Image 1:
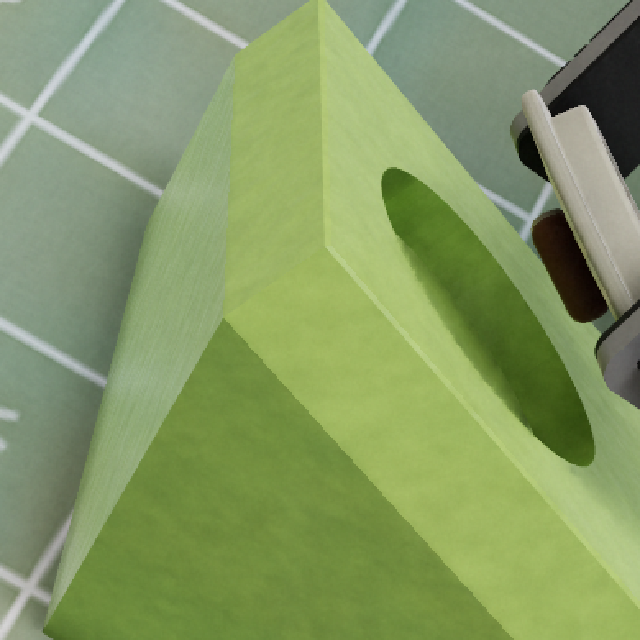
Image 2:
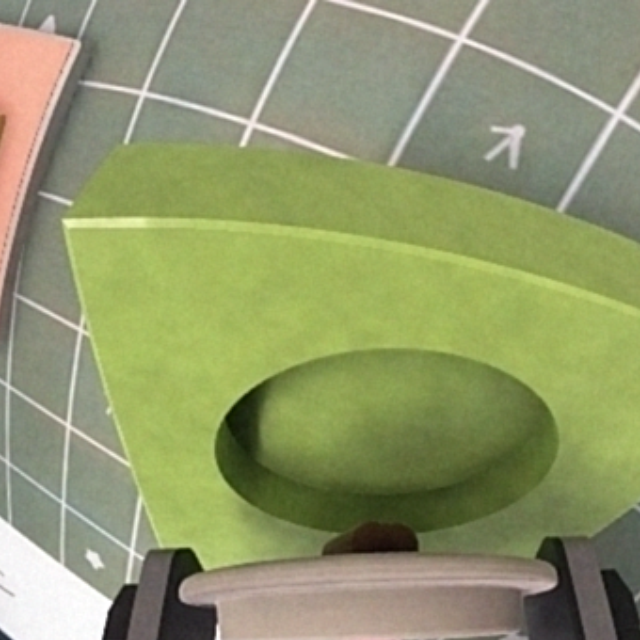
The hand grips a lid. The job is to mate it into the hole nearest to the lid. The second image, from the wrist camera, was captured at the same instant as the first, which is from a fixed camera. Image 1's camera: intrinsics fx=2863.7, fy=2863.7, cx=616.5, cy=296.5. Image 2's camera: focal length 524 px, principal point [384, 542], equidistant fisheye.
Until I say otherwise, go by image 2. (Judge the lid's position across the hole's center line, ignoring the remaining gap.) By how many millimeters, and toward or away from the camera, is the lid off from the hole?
3.0 mm toward the camera.
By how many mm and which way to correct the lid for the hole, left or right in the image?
4.0 mm right
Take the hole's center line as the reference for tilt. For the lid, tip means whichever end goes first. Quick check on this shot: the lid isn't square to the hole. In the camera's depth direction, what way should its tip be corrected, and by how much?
Away from the camera, 12°
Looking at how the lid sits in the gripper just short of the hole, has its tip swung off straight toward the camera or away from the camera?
Its tip has swung 12° toward the camera.
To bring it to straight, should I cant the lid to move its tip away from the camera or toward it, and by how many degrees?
Tip away from the camera, 12°
